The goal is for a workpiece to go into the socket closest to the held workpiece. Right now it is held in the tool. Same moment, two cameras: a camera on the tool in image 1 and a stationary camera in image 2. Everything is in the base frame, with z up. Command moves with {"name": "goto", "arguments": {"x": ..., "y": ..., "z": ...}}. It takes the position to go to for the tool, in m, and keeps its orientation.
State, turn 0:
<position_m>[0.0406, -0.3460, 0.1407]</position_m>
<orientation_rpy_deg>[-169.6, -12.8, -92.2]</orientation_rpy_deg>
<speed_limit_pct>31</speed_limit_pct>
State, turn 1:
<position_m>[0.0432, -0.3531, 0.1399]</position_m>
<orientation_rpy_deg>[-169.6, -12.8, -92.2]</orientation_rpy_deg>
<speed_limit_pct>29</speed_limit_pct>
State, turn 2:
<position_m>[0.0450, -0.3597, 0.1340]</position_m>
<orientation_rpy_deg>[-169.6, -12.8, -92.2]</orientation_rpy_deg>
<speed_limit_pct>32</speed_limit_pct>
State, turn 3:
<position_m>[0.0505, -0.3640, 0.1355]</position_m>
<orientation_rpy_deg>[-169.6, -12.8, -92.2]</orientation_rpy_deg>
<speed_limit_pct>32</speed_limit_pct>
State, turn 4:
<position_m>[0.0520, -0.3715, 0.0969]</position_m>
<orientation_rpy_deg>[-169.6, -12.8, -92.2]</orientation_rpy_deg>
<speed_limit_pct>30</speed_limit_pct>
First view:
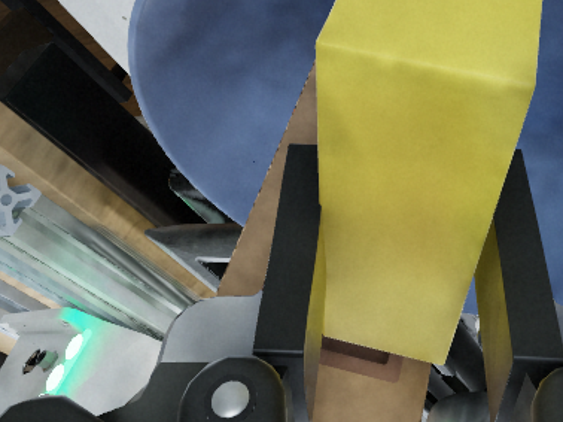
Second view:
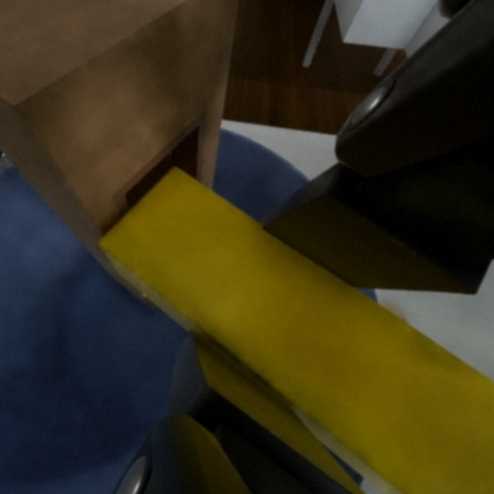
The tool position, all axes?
[0.0520, -0.3715, 0.0969]
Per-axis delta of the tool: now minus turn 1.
[0.0088, -0.0184, -0.0430]
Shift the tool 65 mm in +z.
{"name": "goto", "arguments": {"x": 0.0520, "y": -0.3715, "z": 0.1619}}
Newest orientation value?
[-169.6, -12.8, -92.2]
